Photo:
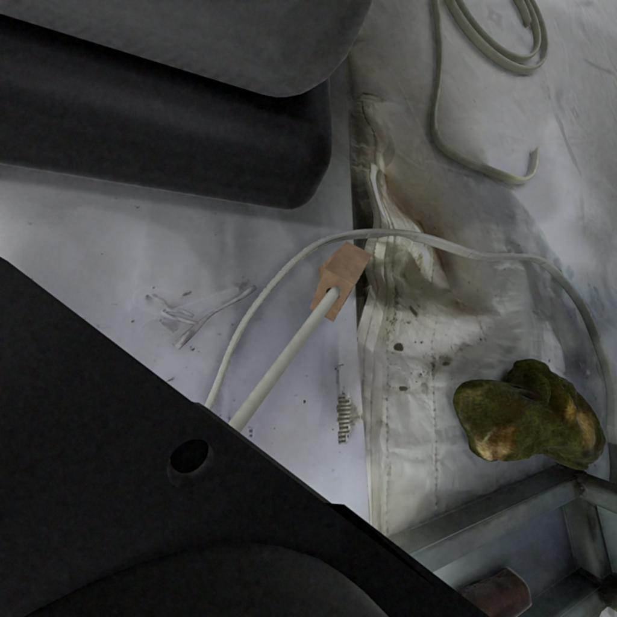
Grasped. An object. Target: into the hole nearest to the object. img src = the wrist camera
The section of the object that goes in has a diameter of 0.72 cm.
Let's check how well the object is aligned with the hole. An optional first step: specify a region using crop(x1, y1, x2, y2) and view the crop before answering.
crop(290, 250, 390, 350)
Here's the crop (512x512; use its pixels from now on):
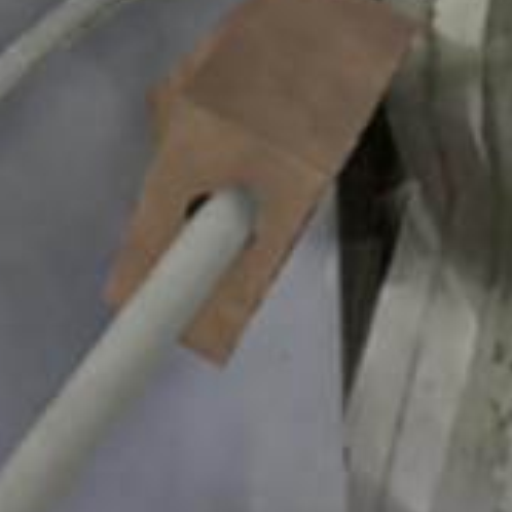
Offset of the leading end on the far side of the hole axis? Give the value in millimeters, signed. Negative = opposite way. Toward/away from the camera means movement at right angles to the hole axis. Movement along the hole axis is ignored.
-8.8
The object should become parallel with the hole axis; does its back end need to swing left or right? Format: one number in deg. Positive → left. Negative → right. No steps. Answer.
-2
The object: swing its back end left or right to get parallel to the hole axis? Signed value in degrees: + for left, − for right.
-2
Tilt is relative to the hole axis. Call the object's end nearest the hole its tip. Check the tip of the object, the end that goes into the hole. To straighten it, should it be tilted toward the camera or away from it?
Away from it
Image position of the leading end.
(247, 191)
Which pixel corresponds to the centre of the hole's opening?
(220, 224)
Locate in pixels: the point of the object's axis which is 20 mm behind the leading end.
(167, 300)
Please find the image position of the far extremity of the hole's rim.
(205, 246)
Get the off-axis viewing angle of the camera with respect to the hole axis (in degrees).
47°
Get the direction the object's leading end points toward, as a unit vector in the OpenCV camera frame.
[0.54, -0.70, 0.46]
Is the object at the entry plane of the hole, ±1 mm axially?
yes
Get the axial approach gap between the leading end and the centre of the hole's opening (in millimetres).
0.7 mm
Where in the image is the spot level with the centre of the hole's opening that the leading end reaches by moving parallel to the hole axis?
(250, 188)
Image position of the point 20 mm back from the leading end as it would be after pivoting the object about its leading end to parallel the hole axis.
(180, 291)
